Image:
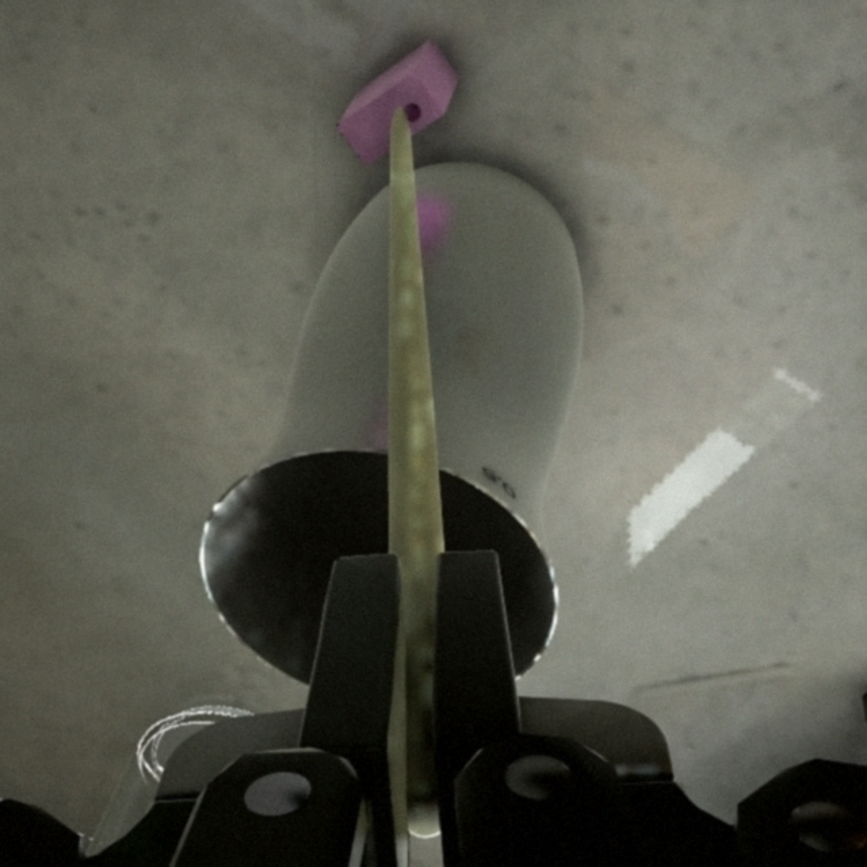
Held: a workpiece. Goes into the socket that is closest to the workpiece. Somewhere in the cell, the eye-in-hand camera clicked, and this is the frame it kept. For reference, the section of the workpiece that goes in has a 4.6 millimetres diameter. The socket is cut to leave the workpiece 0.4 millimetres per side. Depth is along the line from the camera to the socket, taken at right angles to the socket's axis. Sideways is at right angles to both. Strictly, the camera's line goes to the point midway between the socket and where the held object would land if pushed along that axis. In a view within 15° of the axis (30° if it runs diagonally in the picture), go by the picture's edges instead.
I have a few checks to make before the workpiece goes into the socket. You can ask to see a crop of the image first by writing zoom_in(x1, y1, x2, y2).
zoom_in(330, 30, 470, 170)
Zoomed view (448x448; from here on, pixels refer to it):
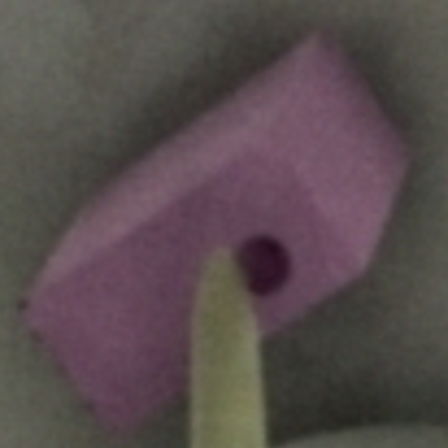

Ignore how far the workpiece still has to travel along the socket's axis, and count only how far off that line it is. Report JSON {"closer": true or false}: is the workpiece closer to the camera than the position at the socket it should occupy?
{"closer": true}

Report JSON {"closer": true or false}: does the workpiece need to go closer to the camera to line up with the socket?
{"closer": false}

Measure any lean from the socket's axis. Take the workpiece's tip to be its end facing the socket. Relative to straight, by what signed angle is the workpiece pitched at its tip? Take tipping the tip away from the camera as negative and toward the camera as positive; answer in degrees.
-6°
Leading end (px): (221, 261)
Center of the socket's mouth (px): (261, 266)
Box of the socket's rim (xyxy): [231, 236, 291, 295]
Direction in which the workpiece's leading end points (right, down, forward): [-0.04, -0.57, 0.82]
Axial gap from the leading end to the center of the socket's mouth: 6.1 mm
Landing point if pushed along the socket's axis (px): (233, 238)
